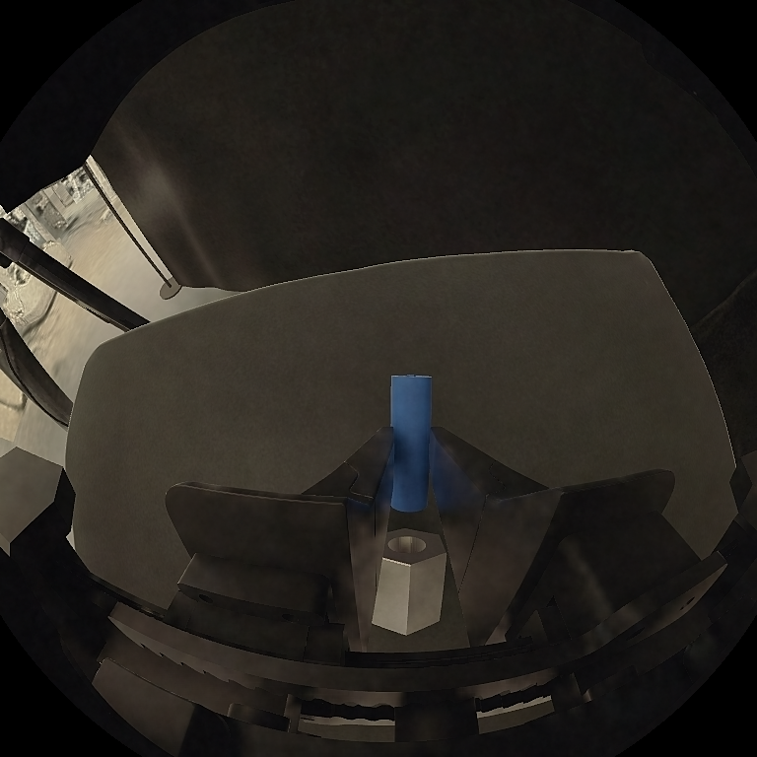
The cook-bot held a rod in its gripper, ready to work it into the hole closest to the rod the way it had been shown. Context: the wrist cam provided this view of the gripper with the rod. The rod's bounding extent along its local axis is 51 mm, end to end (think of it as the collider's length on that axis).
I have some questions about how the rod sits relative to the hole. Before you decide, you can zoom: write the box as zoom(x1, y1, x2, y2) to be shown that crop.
zoom(280, 330, 570, 620)
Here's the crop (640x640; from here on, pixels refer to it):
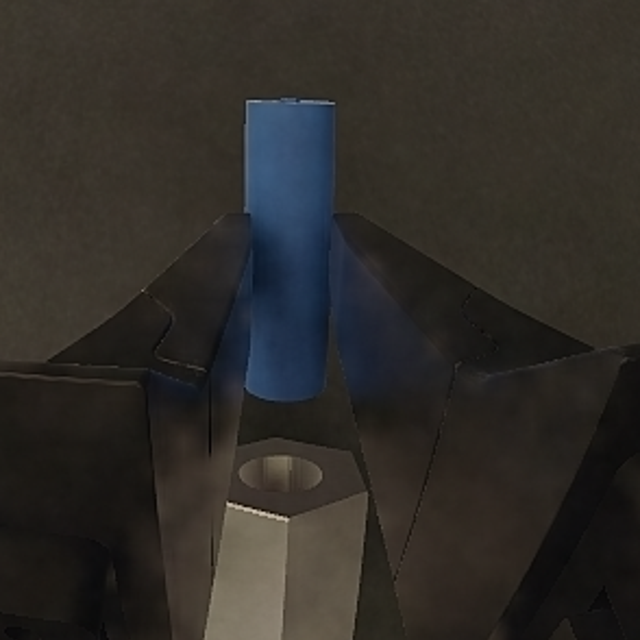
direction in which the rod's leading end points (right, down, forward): [0.00, 1.00, 0.05]
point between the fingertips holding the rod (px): [282, 243]
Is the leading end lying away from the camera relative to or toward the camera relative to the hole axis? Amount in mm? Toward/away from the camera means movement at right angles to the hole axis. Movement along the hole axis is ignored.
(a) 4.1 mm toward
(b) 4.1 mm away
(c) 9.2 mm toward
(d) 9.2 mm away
c
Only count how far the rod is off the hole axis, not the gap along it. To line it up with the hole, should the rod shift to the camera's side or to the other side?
the other side
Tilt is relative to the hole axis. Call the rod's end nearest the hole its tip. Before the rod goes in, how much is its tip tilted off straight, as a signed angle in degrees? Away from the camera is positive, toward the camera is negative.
+6.2°
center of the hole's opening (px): [281, 473]
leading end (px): [284, 388]
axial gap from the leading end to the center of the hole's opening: 22.0 mm
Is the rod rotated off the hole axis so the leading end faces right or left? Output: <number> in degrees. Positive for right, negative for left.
-0.3
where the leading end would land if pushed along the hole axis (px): [280, 495]
